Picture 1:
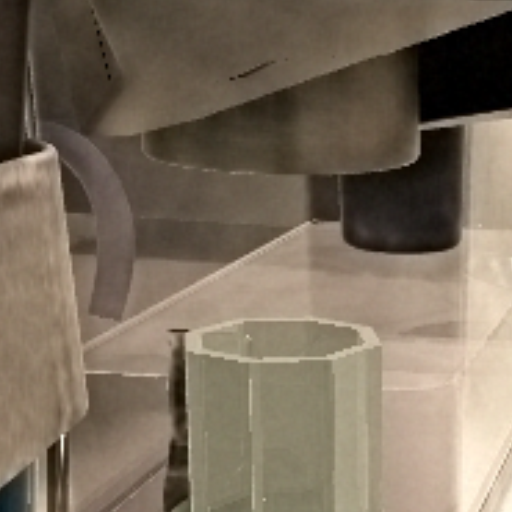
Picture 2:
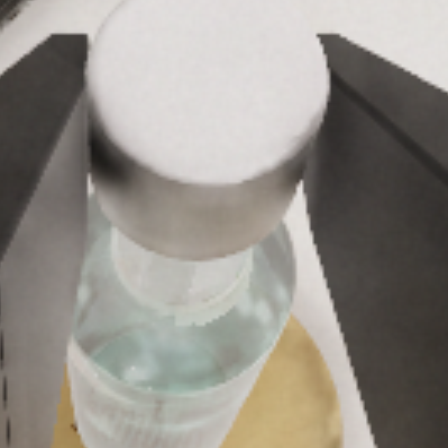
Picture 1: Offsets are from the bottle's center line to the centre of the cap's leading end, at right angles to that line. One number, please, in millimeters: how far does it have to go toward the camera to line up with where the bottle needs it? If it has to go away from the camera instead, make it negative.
-3 mm
